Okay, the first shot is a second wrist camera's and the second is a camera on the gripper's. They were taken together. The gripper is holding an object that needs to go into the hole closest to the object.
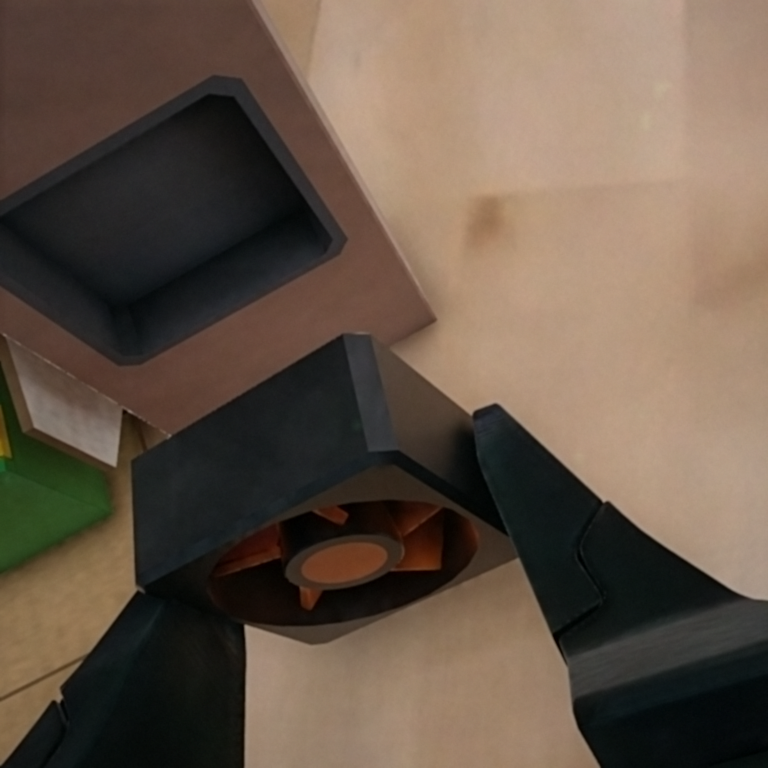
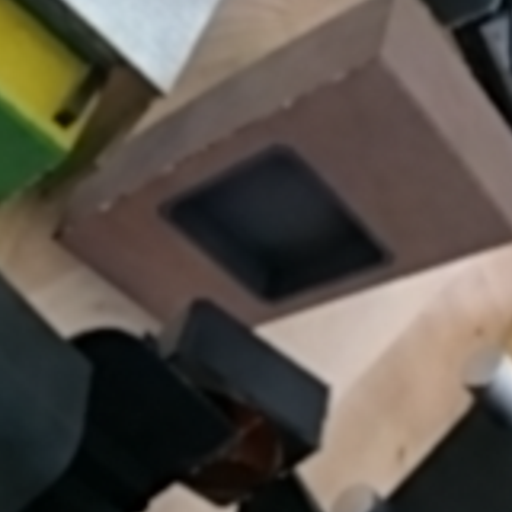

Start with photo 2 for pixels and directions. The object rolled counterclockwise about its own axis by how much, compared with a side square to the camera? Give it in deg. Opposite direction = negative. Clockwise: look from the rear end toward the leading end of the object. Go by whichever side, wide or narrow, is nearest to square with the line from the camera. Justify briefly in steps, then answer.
Across its leading end, its midline runs from (153, 335) to (286, 424)
Square to the camera, that would run from (142, 356) to (301, 406)
So it's rolled about 24° clockwise
Answer: -24
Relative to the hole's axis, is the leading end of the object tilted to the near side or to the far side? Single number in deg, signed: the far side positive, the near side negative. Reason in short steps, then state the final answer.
If it were straight, the object would be seen about 60° from end-on
It's seen about 48° from end-on
Its rear end leans 60 - 48 = 12° to the near side, so its leading end points to the far side
Answer: 12
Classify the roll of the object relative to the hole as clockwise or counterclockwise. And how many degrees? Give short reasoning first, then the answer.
Across its leading end, its midline runs from (153, 335) to (286, 424)
Matched to the hole, that would run from (165, 326) to (273, 430)
So it's rolled about 13° counterclockwise
Answer: 13° counterclockwise
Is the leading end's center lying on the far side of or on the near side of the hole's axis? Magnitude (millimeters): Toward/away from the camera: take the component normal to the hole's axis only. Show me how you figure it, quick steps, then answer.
Photo 2: leading end at (221, 381), hole at (274, 234)
Photo 1: leading end at (323, 448), hole at (170, 244)
Let g be the gap along the axis, d the offset away from photo 2's camera, and s the offset to the right in photo 2
s ≈ -2.0 mm
In photo 2 it looks 38.7 mm out along the axis: 0.76 g + 0.65 d = 38.7
In photo 1 it looks 11.2 mm across the axis (right is positive): 0.83 d + 0.56 s = 11.2
Solving: g = 38.2 mm, d = 14.8 mm
Answer: 14.8 mm to the far side
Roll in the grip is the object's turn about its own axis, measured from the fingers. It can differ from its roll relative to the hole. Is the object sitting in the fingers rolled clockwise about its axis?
No
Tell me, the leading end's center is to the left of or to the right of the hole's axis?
Left
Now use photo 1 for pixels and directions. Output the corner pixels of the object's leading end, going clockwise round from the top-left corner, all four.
(117, 460), (357, 317), (505, 438), (299, 541)
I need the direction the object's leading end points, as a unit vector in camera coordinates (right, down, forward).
[-0.20, -0.79, 0.58]
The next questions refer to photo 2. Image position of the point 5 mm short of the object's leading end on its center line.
(217, 395)
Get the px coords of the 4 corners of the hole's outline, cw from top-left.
(161, 211), (283, 148), (390, 259), (267, 303)
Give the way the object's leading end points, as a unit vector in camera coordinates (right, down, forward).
[0.16, -0.73, 0.67]
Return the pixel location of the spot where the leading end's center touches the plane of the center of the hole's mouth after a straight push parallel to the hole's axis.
(257, 265)
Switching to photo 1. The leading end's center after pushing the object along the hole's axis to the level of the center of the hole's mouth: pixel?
(247, 261)
